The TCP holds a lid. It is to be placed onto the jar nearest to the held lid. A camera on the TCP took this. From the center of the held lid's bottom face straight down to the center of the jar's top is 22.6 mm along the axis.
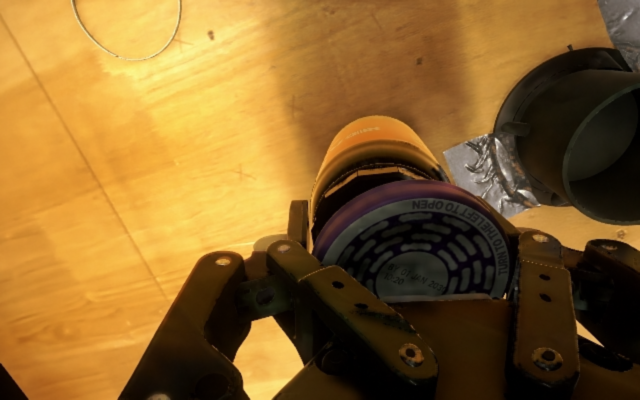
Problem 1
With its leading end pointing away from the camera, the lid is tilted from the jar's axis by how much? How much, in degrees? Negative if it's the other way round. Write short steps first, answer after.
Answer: Leading end at (406, 268)
10 mm back along its center line: (413, 286)
If it were straight, that would be at (409, 284)
The difference has a component of 3.0 px farther from the camera
At about 2.66 px/mm, that's 3.0 / 2.66 = 1.1 mm
Its rear end leans asin(1.1 / 10) = 6° that way, so its leading end points closer to the camera
So: -6
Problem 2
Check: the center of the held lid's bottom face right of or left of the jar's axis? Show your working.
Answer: Leading end at (406, 268), jar at (384, 242)
Gap along the axis ≈ 22.6 mm
Pushed straight on, it lands at (400, 238)
Its miss has a component of 15.9 px right
Scale that way ≈ 2.5 px/mm
Offset = 15.9 / 2.5 = 6.4 mm
So: Right
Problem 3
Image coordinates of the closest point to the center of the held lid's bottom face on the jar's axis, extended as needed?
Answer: (387, 271)
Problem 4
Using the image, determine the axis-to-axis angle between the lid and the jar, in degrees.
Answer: 10°
